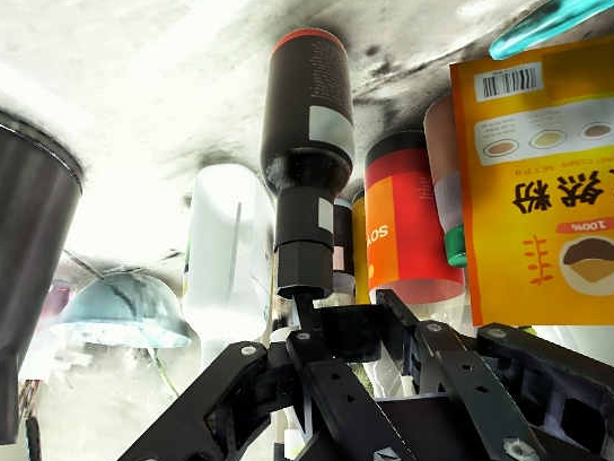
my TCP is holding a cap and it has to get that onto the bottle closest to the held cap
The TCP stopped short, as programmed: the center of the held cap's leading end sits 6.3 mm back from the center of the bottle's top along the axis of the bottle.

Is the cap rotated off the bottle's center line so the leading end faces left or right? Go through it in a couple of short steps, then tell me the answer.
Leading end at [340, 307]
20 mm back along its center line: [345, 351]
If it were straight, that would be at [342, 351]
The difference has a component of 3.8 px right
At about 2.25 px/mm, that's 3.8 / 2.25 = 1.7 mm
Its rear end leans asin(1.7 / 20) = 5° that way, so its leading end points left
So: Left

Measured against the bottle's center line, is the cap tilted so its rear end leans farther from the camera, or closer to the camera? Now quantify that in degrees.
Farther, 12°
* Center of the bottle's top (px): [302, 293]
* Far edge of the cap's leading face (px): [338, 308]
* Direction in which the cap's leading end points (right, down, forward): [-0.08, -0.98, 0.18]
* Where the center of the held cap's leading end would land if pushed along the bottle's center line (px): [340, 294]
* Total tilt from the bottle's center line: 13°
